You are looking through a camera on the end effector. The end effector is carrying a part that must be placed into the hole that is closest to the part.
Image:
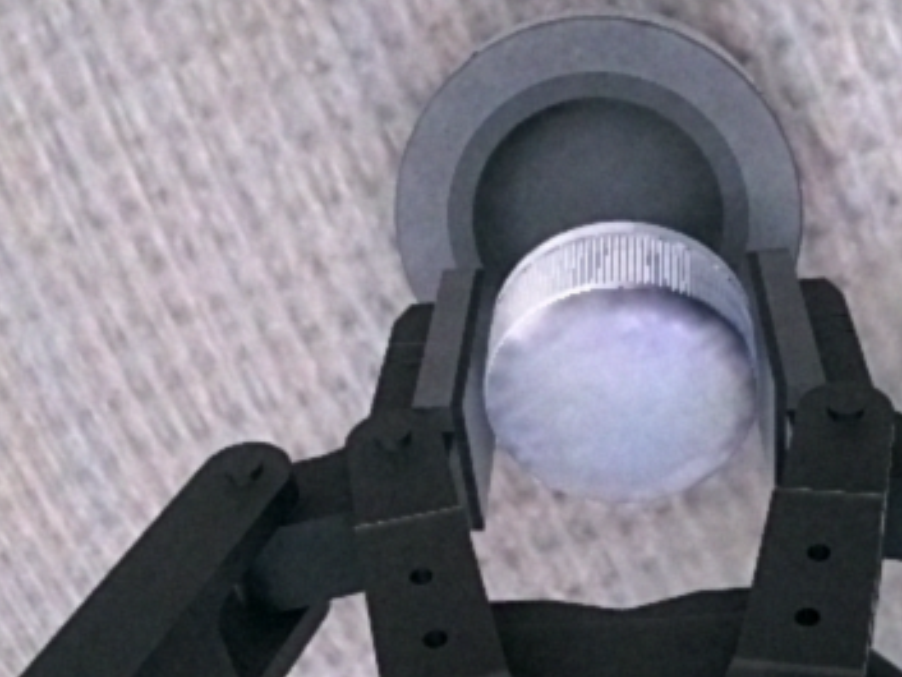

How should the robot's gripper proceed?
Tilt the part's rear end 13° toward the camera, pivoting on its leading end. Move the part 5.3 mm left and 12.3 mm toward the camera. Then push it straight in.

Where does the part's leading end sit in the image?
(622,335)

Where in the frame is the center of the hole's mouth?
(597,221)

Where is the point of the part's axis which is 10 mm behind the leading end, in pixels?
(622,372)

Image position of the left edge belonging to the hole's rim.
(472,211)

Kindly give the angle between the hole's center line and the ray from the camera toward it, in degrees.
15

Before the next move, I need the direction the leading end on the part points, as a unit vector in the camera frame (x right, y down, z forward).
[-0.01, -0.37, 0.93]

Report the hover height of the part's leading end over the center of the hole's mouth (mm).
19.9

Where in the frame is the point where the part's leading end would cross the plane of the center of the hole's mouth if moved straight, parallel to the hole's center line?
(624,294)
